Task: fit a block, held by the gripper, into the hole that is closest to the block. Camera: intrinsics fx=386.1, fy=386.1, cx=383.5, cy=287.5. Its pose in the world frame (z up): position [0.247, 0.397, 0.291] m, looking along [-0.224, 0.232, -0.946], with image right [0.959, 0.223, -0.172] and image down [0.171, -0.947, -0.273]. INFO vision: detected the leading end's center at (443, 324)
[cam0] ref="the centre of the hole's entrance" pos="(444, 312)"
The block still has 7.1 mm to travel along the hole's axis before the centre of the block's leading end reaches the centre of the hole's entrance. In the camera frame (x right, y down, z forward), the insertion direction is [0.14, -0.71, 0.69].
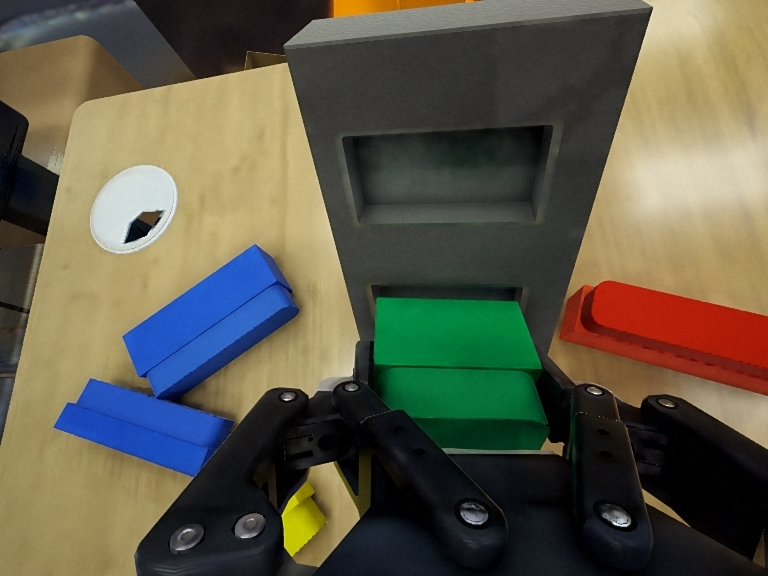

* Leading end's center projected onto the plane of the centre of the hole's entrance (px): (443, 312)

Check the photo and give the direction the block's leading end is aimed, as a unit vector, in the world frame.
[-0.27, 0.78, -0.56]
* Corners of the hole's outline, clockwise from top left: (370, 284), (523, 286), (513, 338), (380, 332)

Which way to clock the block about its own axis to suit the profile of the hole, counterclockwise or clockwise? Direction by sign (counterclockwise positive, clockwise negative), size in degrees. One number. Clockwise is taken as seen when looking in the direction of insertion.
8

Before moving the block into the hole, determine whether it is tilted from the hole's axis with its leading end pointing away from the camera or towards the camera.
Away

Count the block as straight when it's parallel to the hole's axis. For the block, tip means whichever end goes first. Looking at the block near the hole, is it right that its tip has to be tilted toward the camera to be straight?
Yes

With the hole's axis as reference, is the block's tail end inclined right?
Yes

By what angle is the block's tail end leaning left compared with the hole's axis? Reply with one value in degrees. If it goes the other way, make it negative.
-8
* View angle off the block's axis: 45°

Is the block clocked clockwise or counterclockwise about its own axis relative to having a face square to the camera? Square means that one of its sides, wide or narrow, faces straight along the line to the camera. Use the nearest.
Clockwise
